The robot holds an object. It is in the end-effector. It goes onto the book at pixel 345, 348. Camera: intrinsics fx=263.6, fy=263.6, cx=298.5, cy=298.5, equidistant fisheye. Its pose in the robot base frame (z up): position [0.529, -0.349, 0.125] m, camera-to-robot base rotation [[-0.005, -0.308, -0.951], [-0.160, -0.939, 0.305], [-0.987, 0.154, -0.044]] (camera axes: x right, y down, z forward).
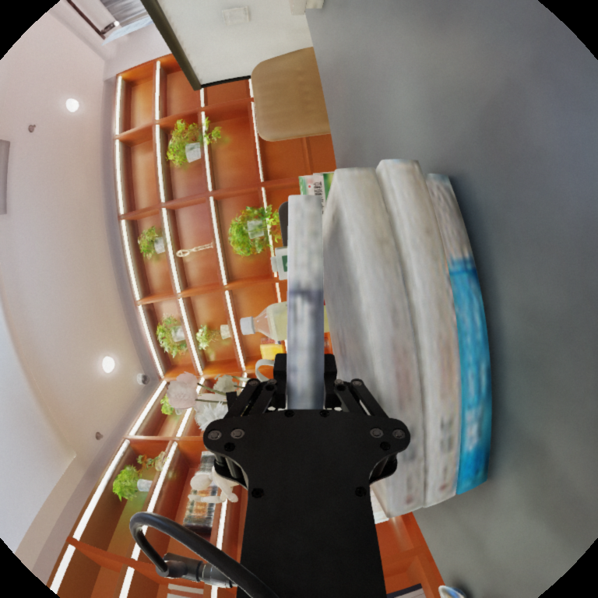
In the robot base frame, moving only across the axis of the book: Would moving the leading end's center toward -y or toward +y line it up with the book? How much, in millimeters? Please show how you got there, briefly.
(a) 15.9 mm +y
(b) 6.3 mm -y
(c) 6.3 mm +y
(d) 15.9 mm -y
Move toward the bottom of the picture ≈ -7.8 mm, along [-0.08, -1.00, 0.00]
Move away from the viewer ≈ -18.7 mm, along [-1.00, 0.08, 0.00]
y: -7.8 × -1.0 + -18.7 × 0.08 = 6.3 mm
Answer: c

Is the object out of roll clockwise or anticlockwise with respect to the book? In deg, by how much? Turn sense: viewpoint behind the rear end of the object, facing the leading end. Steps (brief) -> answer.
Across its leading end, its midline runs from [313, 474] to [314, 240]
Matched to the book, that would run from [313, 473] to [314, 239]
So it's rolled about 1° anticlockwise
Answer: 1° anticlockwise

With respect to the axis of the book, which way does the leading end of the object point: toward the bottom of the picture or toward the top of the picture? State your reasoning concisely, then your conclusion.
Leading end at [315, 363]
20 mm back along its center line: [292, 363]
If it were straight, that would be at [292, 366]
The difference has a component of 3.6 px toward the top of the picture
At about 1.12 px/mm, that's 3.6 / 1.12 = 3.2 mm
Its rear end leans asin(3.2 / 20) = 9° that way, so its leading end points toward the bottom of the picture
Answer: down

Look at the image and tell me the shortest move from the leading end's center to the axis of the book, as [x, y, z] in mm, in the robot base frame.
[19.2, 6.3, 0.0]

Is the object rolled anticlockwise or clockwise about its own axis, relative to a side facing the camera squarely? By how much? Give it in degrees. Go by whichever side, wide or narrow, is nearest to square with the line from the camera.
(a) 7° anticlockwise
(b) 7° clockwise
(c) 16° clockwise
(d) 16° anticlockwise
b

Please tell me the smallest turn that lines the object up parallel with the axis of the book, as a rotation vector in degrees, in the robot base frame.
[9, 0, 0]

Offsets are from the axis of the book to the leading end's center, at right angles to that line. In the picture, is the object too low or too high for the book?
It's too low in the picture.

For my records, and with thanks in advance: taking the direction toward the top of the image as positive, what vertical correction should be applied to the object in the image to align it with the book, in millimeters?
+7.8 mm

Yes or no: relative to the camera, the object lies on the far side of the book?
Yes

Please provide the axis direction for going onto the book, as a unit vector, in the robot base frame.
[0.00, 0.00, -1.00]

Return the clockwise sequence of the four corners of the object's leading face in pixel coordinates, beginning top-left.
[321, 195], [319, 531], [310, 441], [310, 263]

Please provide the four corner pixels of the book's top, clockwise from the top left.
[335, 168], [387, 519], [345, 437], [314, 244]

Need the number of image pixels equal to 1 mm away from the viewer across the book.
0.2

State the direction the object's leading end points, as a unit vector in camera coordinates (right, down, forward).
[1.00, 0.00, 0.00]

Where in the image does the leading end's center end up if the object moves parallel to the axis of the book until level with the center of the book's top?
[343, 358]
